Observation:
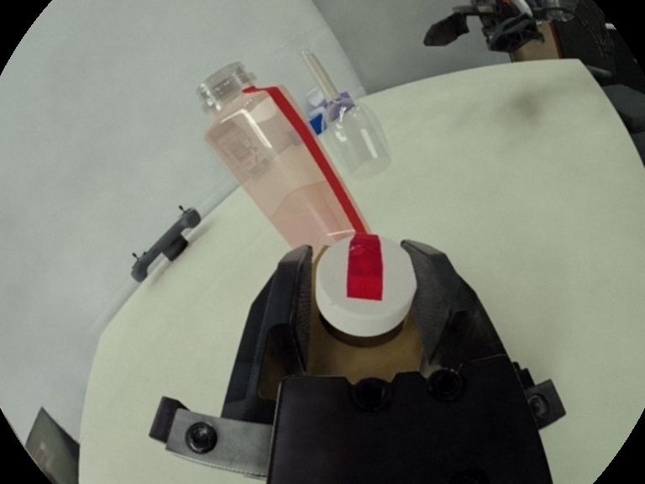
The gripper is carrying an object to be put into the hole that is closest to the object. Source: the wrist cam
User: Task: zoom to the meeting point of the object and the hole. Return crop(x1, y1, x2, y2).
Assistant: crop(290, 240, 460, 410)
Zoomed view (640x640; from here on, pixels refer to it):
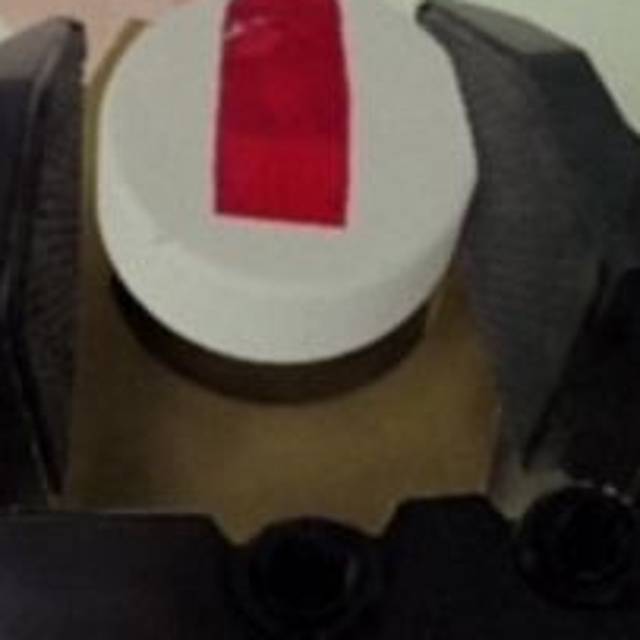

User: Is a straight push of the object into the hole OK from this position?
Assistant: Not yet. Swing the object's back end 8° to the far side, pivoting on its leading end. Move the object 0.8 mm right and 0.7 mm to the far side. Then push it straight in.

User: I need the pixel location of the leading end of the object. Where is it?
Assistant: x=281, y=189

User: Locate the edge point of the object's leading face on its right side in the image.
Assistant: x=459, y=215

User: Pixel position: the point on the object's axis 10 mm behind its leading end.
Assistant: x=289, y=139

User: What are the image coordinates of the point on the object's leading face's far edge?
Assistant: x=303, y=48

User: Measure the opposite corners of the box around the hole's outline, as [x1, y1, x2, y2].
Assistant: [106, 122, 445, 404]

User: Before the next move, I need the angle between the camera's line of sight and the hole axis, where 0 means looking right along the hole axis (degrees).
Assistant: 35°

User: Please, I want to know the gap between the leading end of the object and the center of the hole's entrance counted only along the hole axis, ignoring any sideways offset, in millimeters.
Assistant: 12.4 mm

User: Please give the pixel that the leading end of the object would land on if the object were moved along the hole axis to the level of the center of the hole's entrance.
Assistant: x=271, y=252
